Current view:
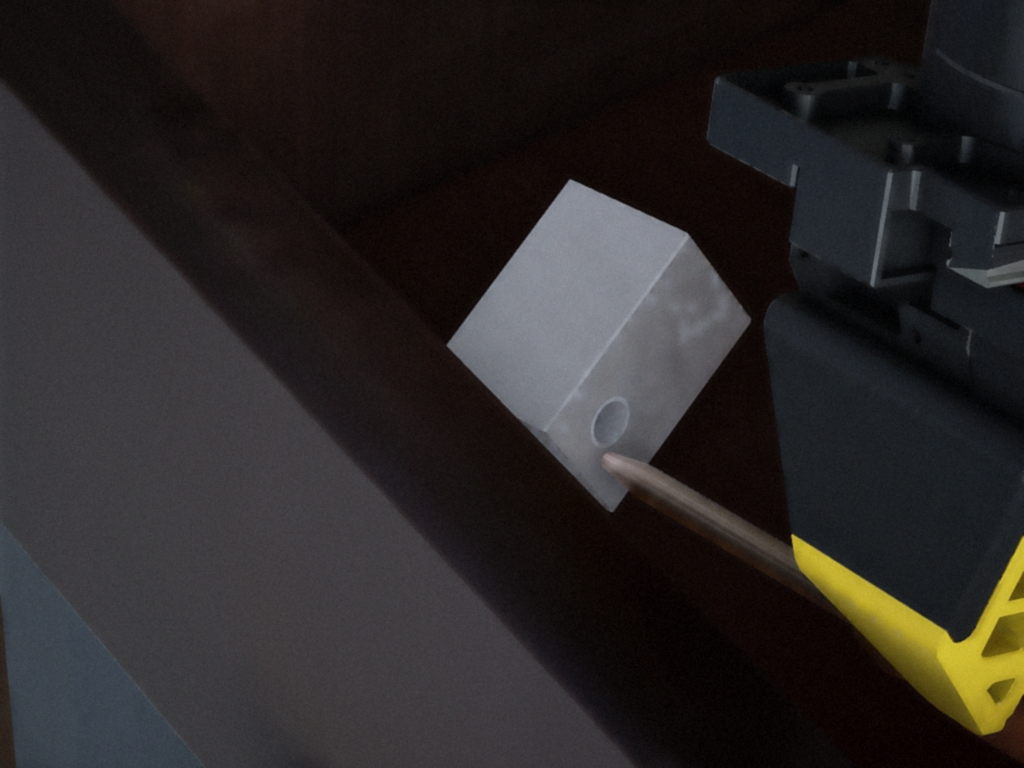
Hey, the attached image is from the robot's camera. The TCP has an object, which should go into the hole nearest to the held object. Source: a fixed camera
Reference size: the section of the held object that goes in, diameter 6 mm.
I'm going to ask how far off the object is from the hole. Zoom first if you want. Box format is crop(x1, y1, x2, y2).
crop(550, 340, 770, 560)
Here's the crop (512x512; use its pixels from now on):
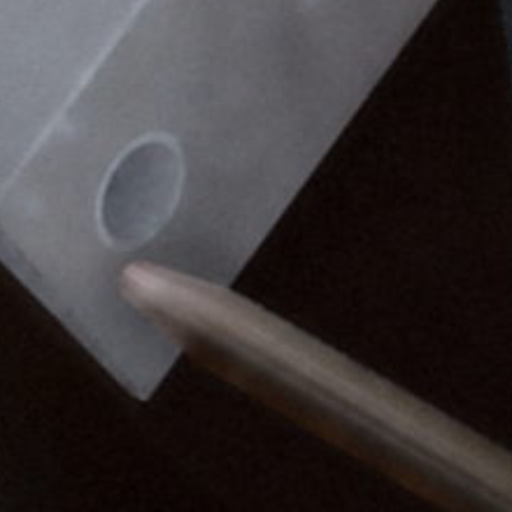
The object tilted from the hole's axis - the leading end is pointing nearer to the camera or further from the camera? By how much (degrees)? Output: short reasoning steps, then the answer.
Leading end at (135, 279)
30 mm back along its center line: (386, 427)
If it were straight, that would be at (427, 430)
The difference has a component of 34.1 px nearer to the camera
At about 7.98 px/mm, that's 34.1 / 7.98 = 4.3 mm
Its rear end leans asin(4.3 / 30) = 8° that way, so its leading end points further from the camera
Final answer: further, 8 degrees
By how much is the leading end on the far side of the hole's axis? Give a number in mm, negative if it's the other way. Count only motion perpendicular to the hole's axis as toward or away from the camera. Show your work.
Leading end at (135, 279), hole at (140, 191)
Gap along the axis ≈ 1.7 mm
Pushed straight in, it lands at (119, 271)
Its miss has a component of 17.3 px further from the camera
Scale that way ≈ 8.11 px/mm
Offset = 17.3 / 8.11 = 2.1 mm
Final answer: 2.1
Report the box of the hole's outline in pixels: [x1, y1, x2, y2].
[101, 141, 178, 241]
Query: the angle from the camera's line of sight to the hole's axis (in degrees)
53 degrees
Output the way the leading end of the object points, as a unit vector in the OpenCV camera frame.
[-0.59, -0.34, 0.73]
